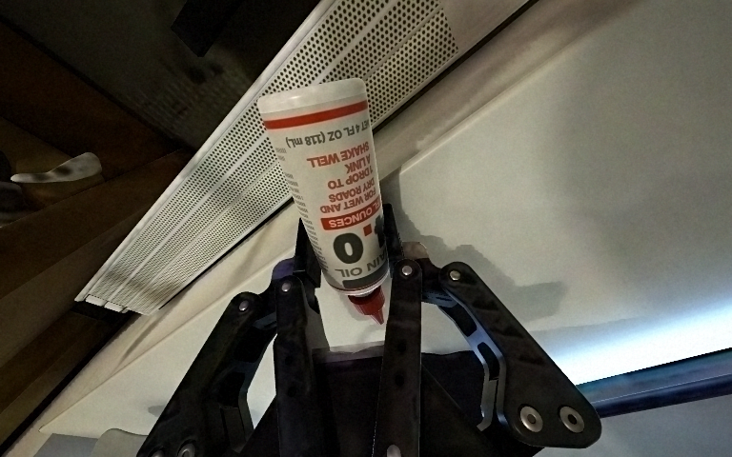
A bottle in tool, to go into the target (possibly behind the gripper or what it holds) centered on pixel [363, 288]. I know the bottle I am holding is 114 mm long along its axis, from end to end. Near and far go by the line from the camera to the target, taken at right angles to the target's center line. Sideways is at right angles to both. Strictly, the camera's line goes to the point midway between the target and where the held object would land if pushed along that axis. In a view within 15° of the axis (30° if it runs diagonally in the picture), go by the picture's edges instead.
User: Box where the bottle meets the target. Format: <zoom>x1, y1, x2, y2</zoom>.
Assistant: <zoom>280, 190, 420, 330</zoom>
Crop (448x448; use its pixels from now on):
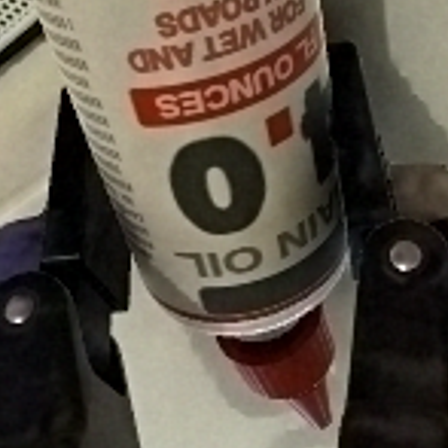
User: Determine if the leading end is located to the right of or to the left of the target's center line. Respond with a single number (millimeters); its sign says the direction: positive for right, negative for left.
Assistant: 0
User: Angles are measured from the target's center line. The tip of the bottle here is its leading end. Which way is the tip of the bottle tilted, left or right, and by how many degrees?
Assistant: Left, 9 degrees
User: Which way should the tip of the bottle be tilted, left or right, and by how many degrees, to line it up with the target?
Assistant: Right, 9 degrees
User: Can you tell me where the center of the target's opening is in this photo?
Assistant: (267,314)
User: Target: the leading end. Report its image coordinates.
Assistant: (261,305)
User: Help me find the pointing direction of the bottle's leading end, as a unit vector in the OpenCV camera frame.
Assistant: [0.16, 0.81, 0.56]
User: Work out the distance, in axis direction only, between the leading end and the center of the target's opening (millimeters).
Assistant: 3 mm
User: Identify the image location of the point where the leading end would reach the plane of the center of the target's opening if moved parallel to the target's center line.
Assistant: (266,314)
